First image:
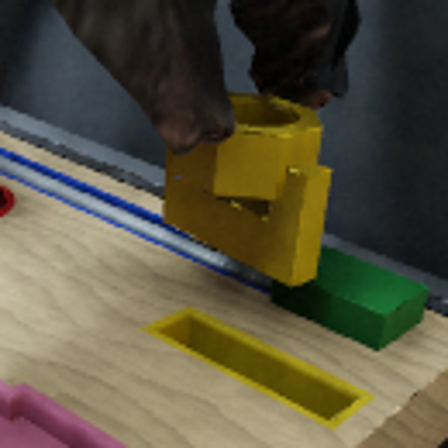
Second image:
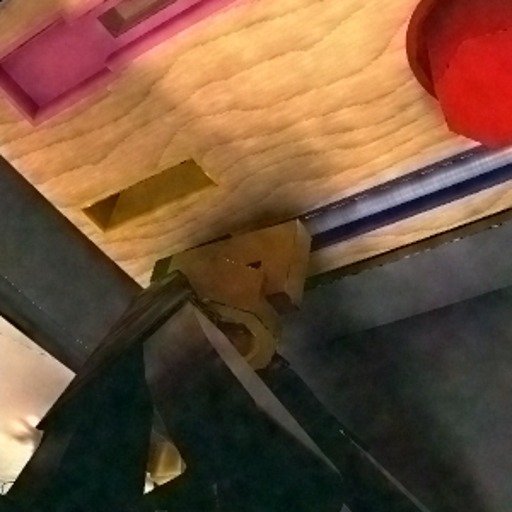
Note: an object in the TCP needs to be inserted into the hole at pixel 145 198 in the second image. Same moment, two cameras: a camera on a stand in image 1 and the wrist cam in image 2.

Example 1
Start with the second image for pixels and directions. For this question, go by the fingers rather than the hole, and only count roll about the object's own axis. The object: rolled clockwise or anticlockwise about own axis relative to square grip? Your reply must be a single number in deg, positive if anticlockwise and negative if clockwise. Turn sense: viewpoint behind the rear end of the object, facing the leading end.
-6
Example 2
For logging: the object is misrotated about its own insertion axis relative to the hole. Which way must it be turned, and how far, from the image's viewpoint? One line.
counterclockwise 5 degrees
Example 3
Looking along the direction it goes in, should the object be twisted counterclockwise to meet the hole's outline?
Yes.
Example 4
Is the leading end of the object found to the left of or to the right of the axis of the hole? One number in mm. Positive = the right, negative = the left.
25.7
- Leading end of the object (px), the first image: (235, 249)
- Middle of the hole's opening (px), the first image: (254, 361)
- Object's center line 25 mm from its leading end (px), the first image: (247, 126)
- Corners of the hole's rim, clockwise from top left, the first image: (154, 329), (190, 312), (360, 396), (329, 419)
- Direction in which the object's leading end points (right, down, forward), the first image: [-0.14, 0.88, 0.44]
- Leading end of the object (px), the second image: (240, 246)
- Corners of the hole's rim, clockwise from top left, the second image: (81, 209), (192, 159), (216, 185), (105, 232)
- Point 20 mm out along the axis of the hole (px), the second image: (124, 257)
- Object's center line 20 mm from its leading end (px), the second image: (223, 311)
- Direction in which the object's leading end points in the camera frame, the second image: [0.17, -0.64, 0.75]
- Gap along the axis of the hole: 9.9 mm
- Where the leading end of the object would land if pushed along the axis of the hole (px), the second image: (246, 217)
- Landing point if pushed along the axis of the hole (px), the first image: (230, 293)
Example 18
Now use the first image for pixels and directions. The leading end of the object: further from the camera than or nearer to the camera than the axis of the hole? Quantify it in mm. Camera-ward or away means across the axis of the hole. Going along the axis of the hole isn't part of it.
Further, 25.4 mm
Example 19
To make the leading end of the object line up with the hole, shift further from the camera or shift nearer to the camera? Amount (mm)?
Nearer, 25.4 mm
